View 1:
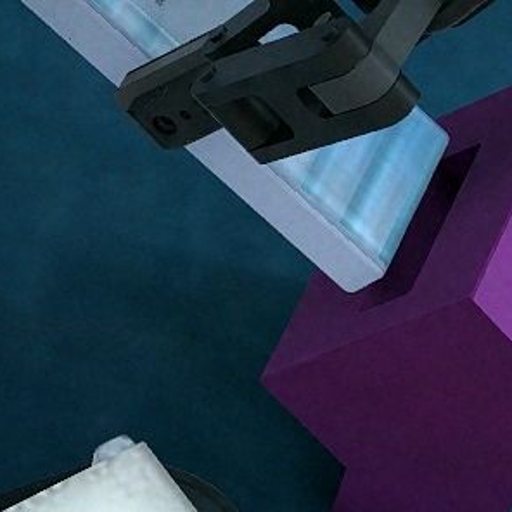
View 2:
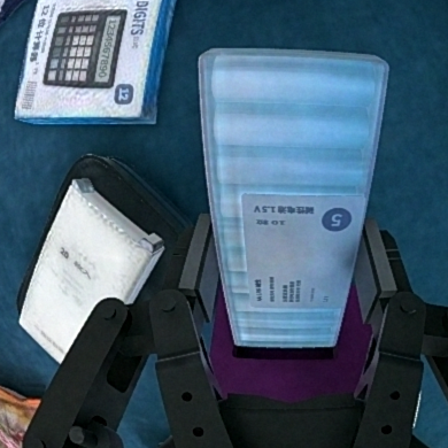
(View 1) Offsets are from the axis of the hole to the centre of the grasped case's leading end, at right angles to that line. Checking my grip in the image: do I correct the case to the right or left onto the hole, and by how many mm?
Right, 1.7 mm
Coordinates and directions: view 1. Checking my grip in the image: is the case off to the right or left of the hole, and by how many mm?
Left, 1.7 mm
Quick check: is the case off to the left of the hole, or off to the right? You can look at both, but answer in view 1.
It's off to the left.
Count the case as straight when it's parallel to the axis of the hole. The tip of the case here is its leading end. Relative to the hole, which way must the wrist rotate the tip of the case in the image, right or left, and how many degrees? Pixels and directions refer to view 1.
Left, 3 degrees
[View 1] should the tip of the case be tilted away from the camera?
yes
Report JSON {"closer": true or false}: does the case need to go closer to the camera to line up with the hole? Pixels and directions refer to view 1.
{"closer": true}
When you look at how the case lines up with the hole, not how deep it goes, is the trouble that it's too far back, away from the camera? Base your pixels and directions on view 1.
Yes
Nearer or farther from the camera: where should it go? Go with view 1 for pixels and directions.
nearer
